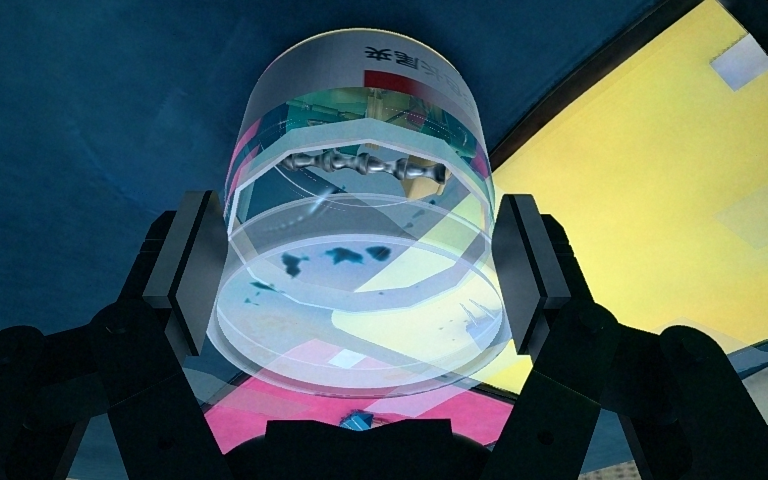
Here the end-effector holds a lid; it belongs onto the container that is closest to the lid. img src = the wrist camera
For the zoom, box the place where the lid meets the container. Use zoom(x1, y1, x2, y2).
zoom(150, 0, 600, 450)
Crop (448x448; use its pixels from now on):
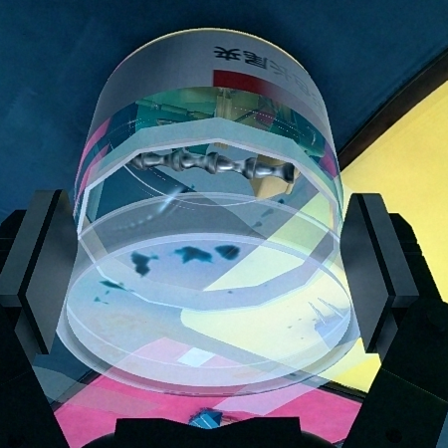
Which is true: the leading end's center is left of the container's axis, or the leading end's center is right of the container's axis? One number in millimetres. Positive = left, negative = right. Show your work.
Leading end at x=210, y=299, container at x=210, y=242
Gap along the axis ≈ 20.2 mm
Pushed straight on, it lands at x=211, y=254
Its miss has a component of 1.7 px right
Scale that way ≈ 2.7 px/mm
Offset = 1.7 / 2.7 = 0.6 mm
Final answer: -0.6
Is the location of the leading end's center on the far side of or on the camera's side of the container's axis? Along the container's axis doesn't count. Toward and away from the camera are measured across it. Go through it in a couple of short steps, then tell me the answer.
Leading end at x=210, y=299, container at x=210, y=242
Gap along the axis ≈ 20.2 mm
Pushed straight on, it lands at x=211, y=254
Its miss has a component of 11.7 px away from the camera
Scale that way ≈ 1.7 px/mm
Offset = 11.7 / 1.7 = 6.9 mm
Final answer: far side
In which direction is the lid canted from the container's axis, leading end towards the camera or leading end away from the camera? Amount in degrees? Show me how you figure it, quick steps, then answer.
If it were straight, the lid would be seen about 57° from end-on
It's seen about 56° from end-on
Its back end leans 57 - 56 = 1° towards the camera, so its leading end points away from the camera
Final answer: away, 1 degree
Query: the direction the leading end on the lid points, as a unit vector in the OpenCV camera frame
[-0.01, -0.75, 0.66]
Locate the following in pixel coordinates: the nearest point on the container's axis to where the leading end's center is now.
x=209, y=288
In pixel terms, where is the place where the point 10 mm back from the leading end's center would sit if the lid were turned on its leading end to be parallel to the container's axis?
x=210, y=324
